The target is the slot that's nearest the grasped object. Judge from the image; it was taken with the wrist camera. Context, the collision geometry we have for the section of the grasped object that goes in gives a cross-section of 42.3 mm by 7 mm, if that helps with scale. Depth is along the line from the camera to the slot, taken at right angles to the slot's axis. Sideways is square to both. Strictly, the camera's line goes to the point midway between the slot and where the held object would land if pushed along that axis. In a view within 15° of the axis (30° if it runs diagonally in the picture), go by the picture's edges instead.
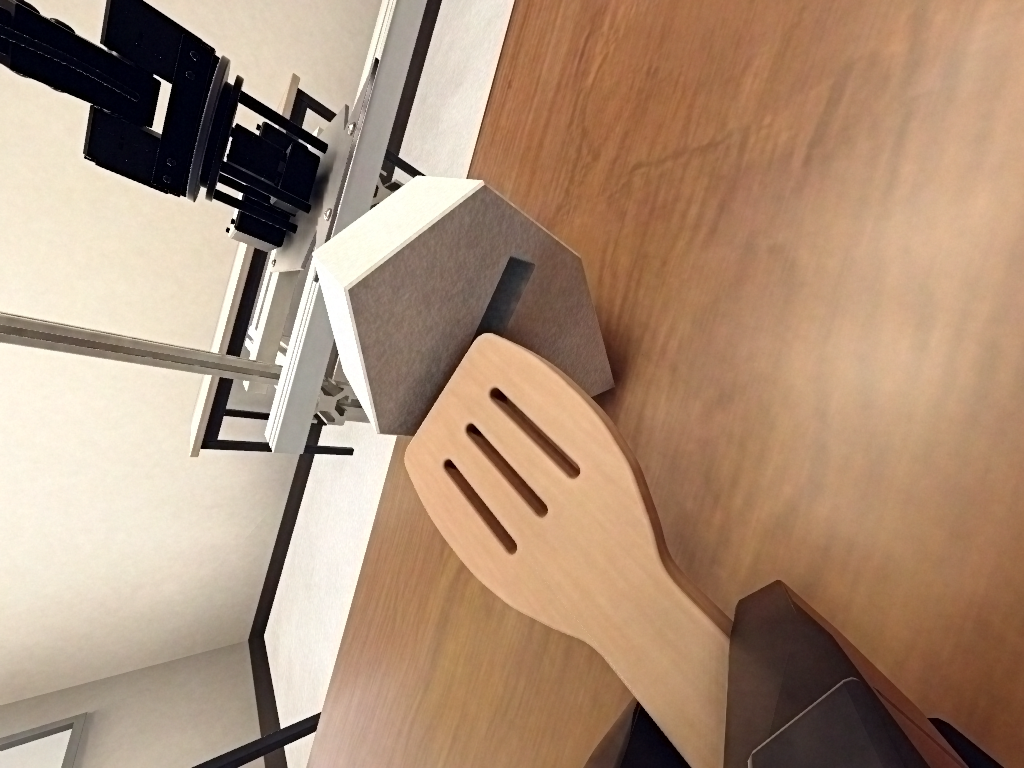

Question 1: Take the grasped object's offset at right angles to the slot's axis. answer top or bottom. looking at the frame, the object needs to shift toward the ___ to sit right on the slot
top

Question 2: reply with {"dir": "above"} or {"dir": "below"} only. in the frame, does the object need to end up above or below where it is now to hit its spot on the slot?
{"dir": "above"}

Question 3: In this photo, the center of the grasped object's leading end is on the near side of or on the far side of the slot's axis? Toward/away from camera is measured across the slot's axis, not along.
near side

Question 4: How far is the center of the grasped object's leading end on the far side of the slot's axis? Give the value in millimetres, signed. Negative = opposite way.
-1.0

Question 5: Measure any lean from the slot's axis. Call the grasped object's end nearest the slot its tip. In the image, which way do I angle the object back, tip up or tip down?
Tip down

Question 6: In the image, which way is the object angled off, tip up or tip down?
Tip up

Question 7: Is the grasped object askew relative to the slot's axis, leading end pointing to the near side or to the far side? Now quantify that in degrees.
14 degrees to the near side

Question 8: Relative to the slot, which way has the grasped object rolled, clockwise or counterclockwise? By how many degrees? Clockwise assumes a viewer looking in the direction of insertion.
4 degrees clockwise

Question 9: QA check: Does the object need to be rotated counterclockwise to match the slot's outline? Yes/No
Yes

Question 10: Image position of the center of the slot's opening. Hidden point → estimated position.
(486, 340)

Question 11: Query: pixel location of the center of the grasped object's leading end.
(448, 396)

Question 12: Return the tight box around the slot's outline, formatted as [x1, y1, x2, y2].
[439, 250, 536, 416]

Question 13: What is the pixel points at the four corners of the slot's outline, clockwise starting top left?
(513, 250), (536, 264), (464, 416), (439, 412)

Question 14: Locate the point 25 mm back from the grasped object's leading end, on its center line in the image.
(516, 471)

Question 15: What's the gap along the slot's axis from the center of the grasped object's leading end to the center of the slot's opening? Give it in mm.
4.7 mm

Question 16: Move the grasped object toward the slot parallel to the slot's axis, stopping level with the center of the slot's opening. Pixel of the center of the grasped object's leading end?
(440, 387)

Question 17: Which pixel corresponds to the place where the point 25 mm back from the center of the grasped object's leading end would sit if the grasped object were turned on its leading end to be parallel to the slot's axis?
(507, 459)
